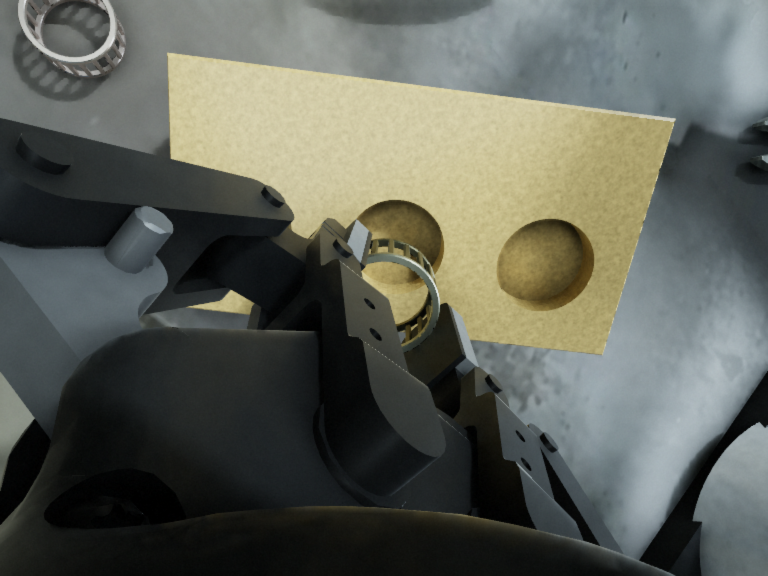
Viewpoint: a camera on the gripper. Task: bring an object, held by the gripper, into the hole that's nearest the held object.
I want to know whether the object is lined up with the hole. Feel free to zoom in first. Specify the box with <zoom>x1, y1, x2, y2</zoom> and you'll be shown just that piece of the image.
<zoom>250, 130, 490, 370</zoom>
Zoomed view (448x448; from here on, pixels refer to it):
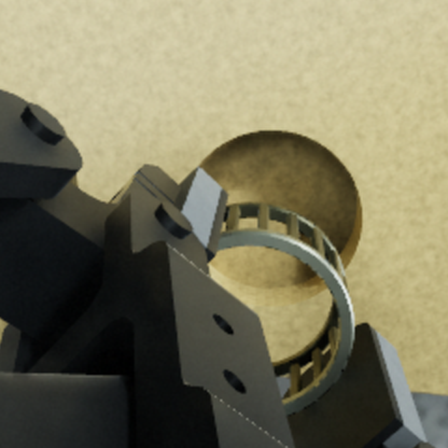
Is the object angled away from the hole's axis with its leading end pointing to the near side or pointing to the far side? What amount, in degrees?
near side, 1°
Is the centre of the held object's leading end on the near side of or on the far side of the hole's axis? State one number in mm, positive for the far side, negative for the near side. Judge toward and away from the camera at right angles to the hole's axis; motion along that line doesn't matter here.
8.5
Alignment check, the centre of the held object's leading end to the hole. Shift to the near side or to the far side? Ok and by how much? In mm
near side, 8.5 mm
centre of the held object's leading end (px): (252, 291)
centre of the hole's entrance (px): (271, 221)
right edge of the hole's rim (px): (362, 221)
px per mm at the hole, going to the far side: 5.0
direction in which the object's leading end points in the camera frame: [0.03, -0.36, 0.93]
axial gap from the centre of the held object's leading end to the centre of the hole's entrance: 16.4 mm
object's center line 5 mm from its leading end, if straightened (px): (252, 301)
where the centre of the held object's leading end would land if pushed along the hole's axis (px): (253, 263)
